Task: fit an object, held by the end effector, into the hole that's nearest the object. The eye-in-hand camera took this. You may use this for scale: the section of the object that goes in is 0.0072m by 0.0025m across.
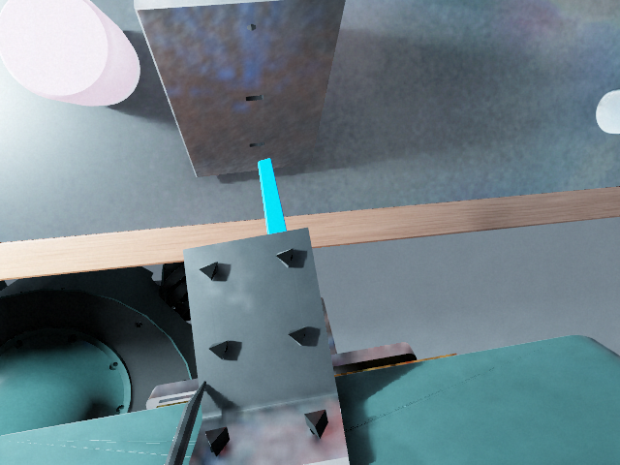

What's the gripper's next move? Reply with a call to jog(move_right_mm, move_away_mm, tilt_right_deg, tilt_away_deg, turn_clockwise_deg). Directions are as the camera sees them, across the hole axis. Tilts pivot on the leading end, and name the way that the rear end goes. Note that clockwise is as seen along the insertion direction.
jog(0.2, -3.7, -1, -6, -9)

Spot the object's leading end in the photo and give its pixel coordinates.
(264, 159)

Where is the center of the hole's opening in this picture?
(254, 98)

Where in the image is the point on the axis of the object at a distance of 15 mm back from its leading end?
(269, 190)

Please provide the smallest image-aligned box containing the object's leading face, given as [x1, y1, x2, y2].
[257, 157, 271, 160]

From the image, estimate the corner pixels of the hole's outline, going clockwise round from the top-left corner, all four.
(245, 96), (263, 94), (263, 99), (246, 101)

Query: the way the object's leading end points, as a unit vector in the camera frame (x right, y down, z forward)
[-0.19, -0.97, 0.18]

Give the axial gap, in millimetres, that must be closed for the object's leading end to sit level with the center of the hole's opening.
29.7 mm

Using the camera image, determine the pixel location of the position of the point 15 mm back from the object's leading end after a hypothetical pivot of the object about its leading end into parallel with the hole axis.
(269, 189)

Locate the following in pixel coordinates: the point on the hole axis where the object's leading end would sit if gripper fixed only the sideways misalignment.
(264, 155)

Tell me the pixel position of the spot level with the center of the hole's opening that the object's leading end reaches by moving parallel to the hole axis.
(255, 102)
